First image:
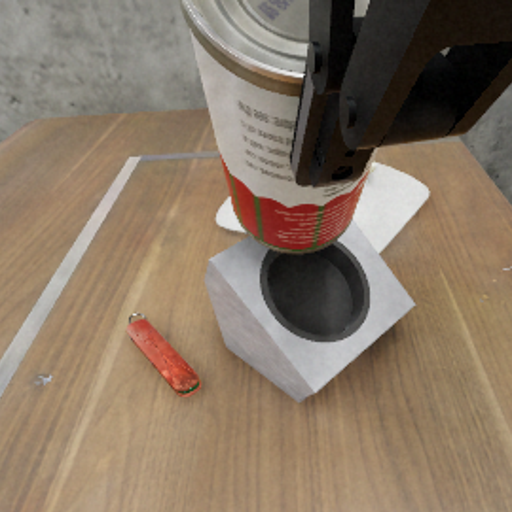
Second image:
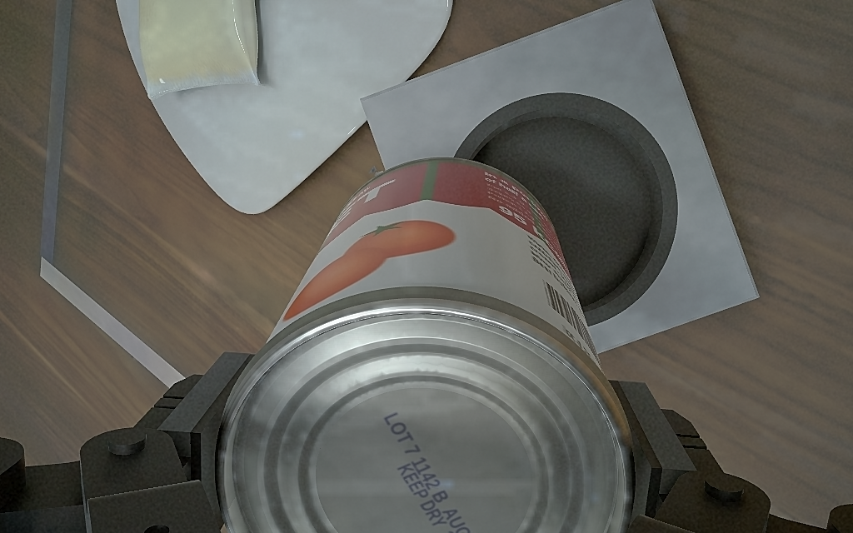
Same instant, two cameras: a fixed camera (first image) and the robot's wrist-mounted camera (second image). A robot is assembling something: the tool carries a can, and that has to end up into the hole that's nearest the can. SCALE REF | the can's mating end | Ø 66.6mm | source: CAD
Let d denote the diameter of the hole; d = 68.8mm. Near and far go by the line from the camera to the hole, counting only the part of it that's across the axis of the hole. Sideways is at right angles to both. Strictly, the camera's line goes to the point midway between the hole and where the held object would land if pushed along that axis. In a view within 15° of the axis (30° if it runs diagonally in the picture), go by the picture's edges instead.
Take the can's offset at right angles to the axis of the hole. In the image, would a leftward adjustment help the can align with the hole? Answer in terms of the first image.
No
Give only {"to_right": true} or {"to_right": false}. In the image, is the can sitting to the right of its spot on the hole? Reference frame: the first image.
{"to_right": false}
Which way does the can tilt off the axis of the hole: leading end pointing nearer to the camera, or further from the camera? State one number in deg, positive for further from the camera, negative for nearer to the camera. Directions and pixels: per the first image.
15
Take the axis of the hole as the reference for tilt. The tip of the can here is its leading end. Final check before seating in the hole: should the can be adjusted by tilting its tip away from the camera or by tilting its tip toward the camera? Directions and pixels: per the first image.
It should be adjusted by tilting its tip 15° toward the camera.
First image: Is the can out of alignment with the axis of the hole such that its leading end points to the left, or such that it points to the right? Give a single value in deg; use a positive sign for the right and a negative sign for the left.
11
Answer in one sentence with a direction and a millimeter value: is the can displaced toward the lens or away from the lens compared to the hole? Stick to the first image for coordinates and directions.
It is displaced 7 mm away from the lens.
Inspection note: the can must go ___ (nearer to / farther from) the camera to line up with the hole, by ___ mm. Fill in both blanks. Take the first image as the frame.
Nearer to, 7 mm
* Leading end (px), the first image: [294, 194]
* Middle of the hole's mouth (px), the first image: [318, 285]
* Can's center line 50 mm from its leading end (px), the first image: [298, 120]
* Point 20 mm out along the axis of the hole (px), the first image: [331, 272]
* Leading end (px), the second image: [443, 274]
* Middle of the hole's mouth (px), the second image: [558, 211]
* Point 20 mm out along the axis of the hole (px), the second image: [566, 207]
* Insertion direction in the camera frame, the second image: [0.05, -0.02, 1.00]
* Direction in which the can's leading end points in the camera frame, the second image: [0.05, -0.34, 0.94]
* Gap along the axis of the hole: 43 mm
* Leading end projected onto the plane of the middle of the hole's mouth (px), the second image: [447, 271]
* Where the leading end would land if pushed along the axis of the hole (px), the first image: [271, 238]
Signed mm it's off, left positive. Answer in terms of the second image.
37 mm
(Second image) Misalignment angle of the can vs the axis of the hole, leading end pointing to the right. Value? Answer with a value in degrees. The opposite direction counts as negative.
0
